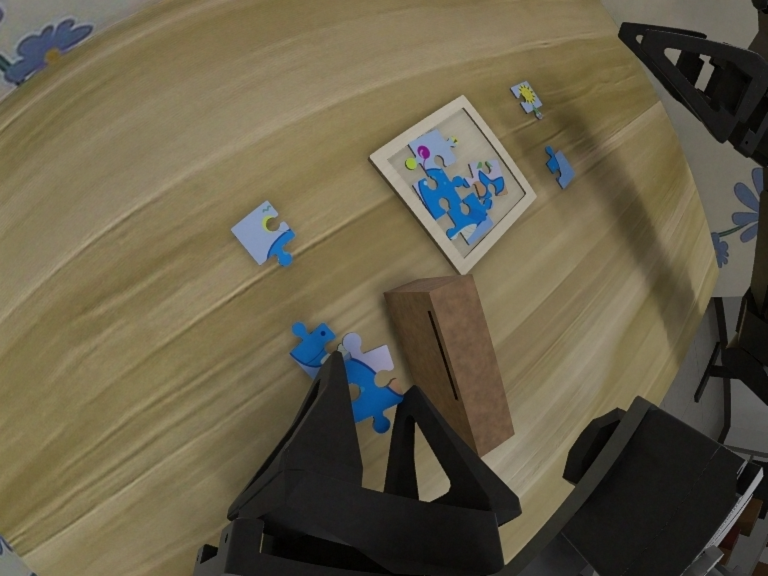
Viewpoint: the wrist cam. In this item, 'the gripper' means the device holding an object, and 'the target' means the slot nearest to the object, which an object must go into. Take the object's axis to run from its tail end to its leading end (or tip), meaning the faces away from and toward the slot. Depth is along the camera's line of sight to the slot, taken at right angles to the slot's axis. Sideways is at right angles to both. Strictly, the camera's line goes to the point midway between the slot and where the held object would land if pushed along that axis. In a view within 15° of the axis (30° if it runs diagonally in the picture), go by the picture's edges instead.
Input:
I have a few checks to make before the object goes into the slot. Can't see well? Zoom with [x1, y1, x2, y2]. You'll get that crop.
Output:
[300, 230, 530, 460]
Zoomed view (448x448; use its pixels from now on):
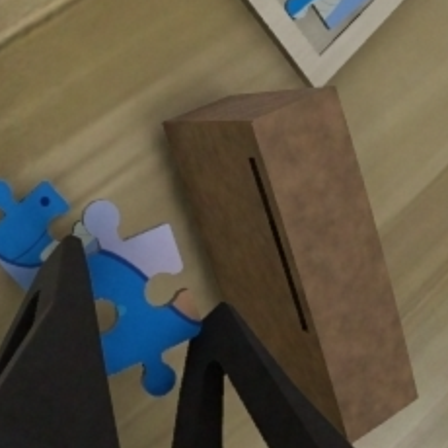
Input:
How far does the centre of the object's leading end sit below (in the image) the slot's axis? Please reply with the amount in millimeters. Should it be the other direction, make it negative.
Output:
-4.1
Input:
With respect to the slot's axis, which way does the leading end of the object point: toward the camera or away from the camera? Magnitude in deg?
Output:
Away, 1°
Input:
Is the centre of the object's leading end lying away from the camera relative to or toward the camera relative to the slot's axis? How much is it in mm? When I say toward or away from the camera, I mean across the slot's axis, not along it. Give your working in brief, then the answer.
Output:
Leading end at (185,277), slot at (280,248)
Gap along the axis ≈ 30.9 mm
Pushed straight in, it lands at (287,227)
Its miss has a component of 15.9 px toward the camera
Scale that way ≈ 1.57 px/mm
Offset = 15.9 / 1.57 = 10.1 mm
Answer: Toward, 10.1 mm
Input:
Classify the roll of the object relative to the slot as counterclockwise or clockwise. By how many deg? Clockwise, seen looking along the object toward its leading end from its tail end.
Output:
0°
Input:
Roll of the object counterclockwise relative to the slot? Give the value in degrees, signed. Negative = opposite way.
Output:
0
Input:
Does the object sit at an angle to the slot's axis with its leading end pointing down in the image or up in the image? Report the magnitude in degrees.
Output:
Down, 1°
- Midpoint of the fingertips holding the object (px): (139,286)
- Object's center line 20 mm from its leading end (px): (112,310)
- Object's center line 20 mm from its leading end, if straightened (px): (112,311)
